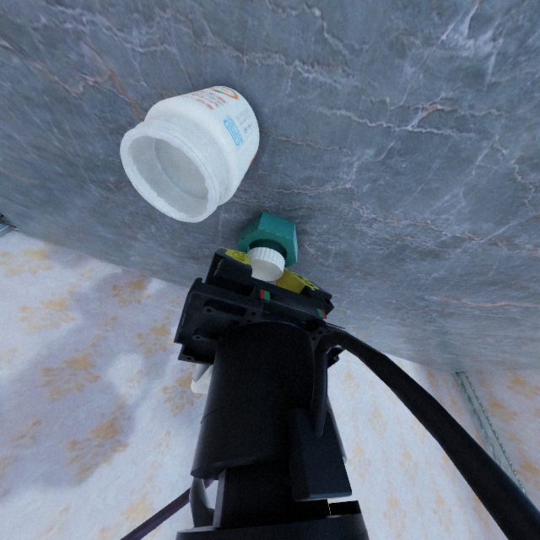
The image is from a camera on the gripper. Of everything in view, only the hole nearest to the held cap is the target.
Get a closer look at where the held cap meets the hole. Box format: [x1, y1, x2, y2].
[210, 200, 310, 300]
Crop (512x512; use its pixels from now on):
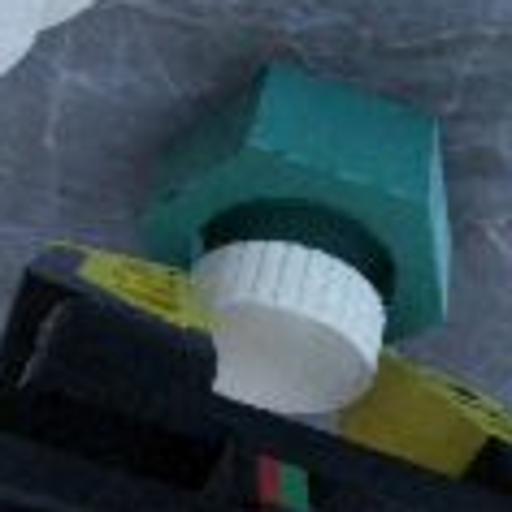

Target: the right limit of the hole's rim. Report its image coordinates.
(394, 296)

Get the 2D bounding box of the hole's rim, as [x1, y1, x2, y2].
[191, 197, 396, 340]

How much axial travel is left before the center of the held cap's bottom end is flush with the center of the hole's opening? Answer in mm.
2.6 mm

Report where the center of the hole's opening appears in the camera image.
(293, 275)

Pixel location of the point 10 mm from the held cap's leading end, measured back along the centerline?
(276, 344)

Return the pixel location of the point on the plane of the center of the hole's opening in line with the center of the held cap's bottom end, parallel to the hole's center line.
(287, 296)

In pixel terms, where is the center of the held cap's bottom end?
(285, 305)

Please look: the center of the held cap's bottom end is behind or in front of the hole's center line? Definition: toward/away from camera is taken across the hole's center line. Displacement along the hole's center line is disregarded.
behind

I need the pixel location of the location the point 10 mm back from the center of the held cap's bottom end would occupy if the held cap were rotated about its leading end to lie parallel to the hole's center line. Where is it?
(278, 342)

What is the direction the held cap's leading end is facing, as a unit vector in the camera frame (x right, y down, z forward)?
[0.18, -0.83, 0.53]

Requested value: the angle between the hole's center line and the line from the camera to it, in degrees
47.7°
